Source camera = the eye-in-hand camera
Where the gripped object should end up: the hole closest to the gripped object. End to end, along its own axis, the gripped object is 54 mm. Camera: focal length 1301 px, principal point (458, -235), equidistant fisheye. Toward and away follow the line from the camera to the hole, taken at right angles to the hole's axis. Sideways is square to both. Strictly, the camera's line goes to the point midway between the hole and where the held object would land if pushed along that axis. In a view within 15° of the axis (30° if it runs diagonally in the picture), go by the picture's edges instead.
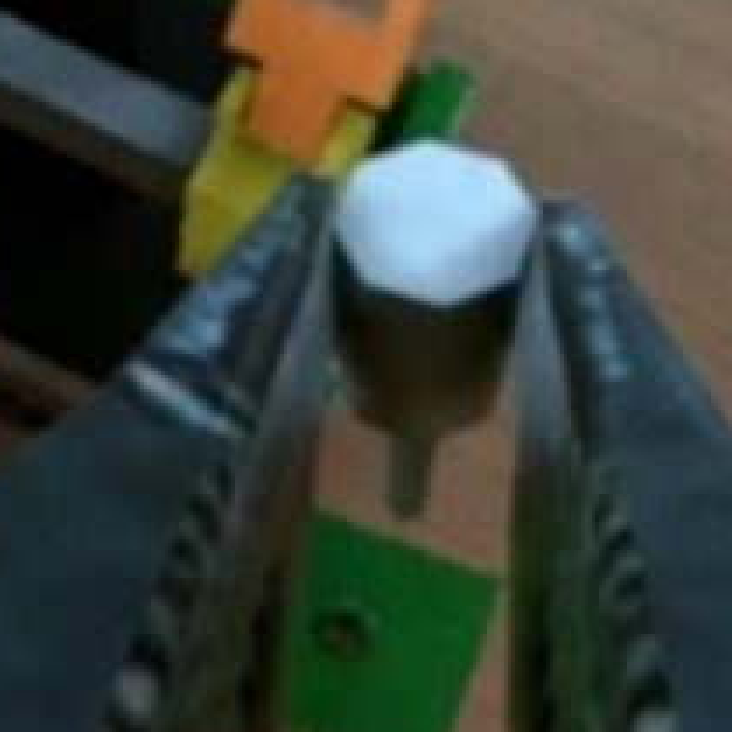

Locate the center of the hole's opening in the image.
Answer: (344, 629)

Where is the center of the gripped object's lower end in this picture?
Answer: (405, 516)

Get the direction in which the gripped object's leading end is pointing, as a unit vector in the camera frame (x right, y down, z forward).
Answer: [-0.07, 0.83, 0.55]

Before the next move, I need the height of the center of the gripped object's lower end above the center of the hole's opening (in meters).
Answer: 0.0262 m

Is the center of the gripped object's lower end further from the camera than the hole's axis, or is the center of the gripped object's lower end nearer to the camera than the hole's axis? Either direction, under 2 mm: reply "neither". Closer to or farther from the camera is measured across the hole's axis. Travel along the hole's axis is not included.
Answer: Further

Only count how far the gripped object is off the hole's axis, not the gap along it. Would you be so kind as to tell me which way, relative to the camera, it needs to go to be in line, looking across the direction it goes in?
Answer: Toward the camera

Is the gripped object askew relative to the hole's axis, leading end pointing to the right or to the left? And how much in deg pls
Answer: Right, 8°
